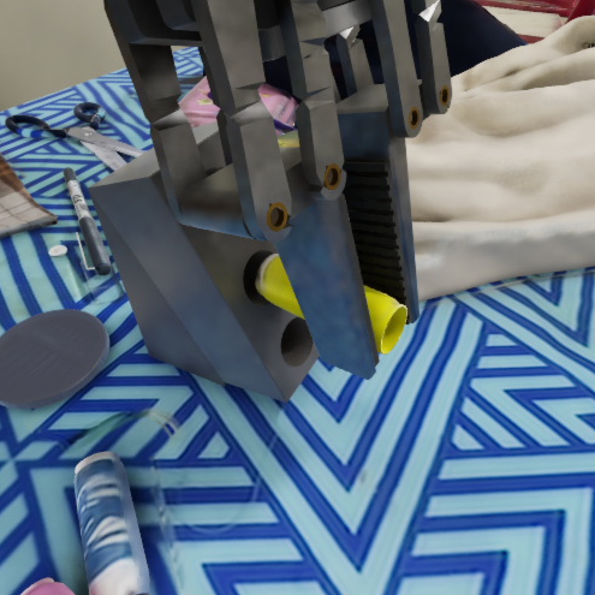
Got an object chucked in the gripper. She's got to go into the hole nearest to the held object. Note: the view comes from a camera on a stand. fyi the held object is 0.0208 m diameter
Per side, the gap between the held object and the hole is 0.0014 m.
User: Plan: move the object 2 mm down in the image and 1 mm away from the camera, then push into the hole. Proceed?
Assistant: No. Swing the object's rear end 16° up in the image and 6° towards the camera, pivoting on its leading end. Then make that move, and guide it straight in.
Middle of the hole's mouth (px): [264, 278]
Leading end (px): [270, 274]
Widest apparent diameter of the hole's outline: 56 px
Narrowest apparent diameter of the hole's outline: 40 px
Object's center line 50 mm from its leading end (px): [375, 322]
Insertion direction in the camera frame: [-0.76, -0.06, 0.65]
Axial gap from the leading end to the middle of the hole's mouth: 5 mm
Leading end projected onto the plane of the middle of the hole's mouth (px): [262, 274]
